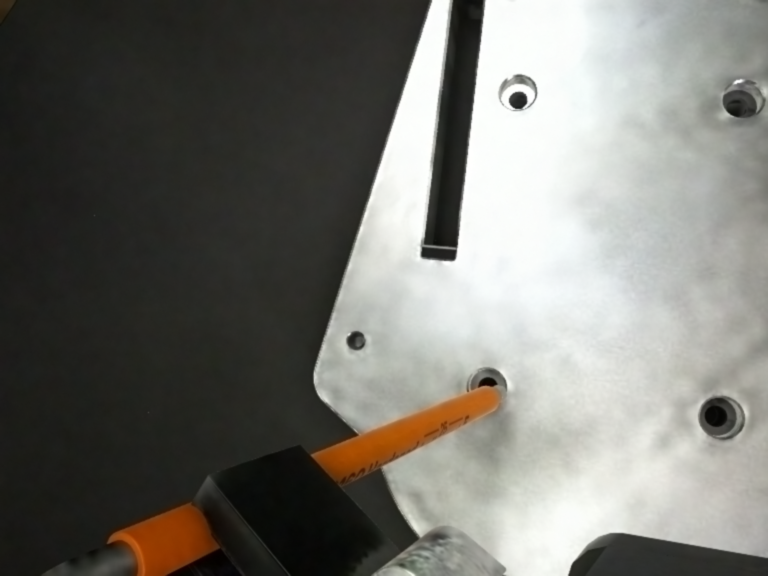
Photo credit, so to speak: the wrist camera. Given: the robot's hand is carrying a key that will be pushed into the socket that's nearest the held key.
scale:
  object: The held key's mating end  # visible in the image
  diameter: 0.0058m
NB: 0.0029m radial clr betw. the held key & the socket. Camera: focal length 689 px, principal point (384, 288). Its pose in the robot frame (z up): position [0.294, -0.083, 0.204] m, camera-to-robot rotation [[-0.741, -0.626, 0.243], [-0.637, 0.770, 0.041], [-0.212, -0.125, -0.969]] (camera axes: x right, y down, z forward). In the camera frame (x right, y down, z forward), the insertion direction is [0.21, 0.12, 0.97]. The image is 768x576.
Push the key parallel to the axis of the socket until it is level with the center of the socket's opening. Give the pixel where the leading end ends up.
(502, 392)
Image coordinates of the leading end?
(500, 392)
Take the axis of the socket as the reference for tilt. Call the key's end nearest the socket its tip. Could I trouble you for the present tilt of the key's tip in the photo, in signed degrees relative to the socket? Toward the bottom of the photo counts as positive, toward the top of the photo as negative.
-8°
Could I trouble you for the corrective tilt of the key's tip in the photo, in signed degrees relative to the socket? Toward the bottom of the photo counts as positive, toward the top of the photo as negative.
+8°
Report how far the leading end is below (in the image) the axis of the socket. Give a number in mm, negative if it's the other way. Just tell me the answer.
1.5
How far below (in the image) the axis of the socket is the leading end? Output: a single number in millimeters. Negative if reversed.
1.5
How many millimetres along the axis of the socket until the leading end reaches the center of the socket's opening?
Hard to tell when looking along the axis: probably 4 to 28 mm. A side view would help.
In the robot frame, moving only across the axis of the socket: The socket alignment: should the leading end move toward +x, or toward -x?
+x
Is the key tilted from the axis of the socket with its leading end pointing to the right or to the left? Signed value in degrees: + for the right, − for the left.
17
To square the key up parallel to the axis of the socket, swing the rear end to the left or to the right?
Right
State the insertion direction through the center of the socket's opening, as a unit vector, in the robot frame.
[0.00, 0.00, -1.00]
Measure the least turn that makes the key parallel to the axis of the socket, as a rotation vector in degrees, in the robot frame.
[17, -8, 0]
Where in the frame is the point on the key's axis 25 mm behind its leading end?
(469, 406)
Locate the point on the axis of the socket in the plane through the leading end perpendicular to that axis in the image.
(484, 387)
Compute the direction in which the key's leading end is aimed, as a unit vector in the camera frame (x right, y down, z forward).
[0.49, -0.02, 0.87]
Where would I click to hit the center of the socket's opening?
(486, 387)
